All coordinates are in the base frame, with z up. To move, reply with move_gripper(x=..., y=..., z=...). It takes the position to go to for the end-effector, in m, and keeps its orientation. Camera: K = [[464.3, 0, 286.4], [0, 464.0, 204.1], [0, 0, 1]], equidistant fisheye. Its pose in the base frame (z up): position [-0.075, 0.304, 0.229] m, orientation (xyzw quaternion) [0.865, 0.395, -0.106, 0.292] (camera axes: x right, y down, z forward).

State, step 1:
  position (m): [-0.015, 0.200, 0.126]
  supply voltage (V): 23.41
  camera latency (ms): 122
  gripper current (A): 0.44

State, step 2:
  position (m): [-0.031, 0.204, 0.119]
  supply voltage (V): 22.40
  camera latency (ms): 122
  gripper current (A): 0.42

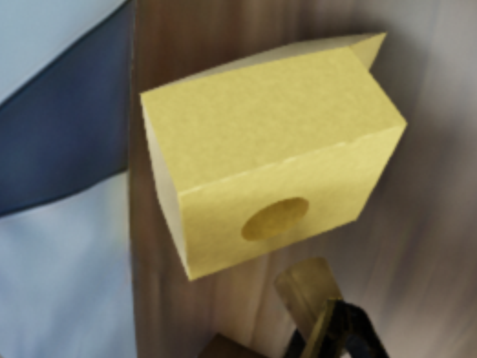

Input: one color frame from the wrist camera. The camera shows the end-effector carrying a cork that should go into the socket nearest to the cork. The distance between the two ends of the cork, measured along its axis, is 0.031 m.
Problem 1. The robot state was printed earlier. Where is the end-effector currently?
[-0.031, 0.204, 0.119]
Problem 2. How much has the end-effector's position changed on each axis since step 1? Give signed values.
[-0.016, 0.004, -0.007]
